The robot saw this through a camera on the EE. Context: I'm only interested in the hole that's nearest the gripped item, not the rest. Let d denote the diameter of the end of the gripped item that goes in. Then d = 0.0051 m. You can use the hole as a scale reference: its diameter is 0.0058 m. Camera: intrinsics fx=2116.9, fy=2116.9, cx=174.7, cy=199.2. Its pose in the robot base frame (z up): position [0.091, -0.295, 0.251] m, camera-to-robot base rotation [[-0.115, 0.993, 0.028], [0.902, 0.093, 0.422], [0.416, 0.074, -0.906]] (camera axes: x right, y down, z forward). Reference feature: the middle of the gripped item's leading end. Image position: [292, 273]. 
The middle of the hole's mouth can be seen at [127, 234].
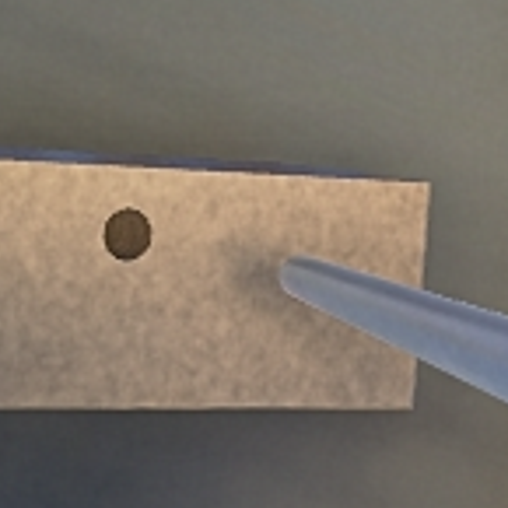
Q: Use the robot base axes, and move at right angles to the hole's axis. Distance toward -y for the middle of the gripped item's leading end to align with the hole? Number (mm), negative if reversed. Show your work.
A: Move toward the bottom of the picture ≈ -0.2 mm, along [0.99, -0.12, 0.00]
Move away from the viewer ≈ -3.1 mm, along [0.12, 0.99, 0.00]
y: -0.2 × -0.12 + -3.1 × 0.99 = -3.0 mm
=> 3.0
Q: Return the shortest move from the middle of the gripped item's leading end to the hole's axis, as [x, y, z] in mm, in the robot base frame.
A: [-0.5, -3.0, 0.0]
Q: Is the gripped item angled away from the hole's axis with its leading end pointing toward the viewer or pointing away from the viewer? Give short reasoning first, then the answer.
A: If it were straight, the gripped item would be seen about 29° from end-on
It's seen about 22° from end-on
Its rear end leans 29 - 22 = 7° toward the viewer, so its leading end points away from the viewer
=> away
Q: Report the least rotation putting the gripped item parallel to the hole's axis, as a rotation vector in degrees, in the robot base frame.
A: [-7, -3, 0]
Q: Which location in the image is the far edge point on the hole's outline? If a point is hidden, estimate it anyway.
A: [151, 239]
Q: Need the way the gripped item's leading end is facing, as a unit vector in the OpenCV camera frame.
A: [-0.30, -0.11, 0.95]
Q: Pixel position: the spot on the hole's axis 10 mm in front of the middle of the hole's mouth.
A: [165, 243]
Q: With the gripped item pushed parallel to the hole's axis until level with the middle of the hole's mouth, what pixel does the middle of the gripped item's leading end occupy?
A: [152, 241]
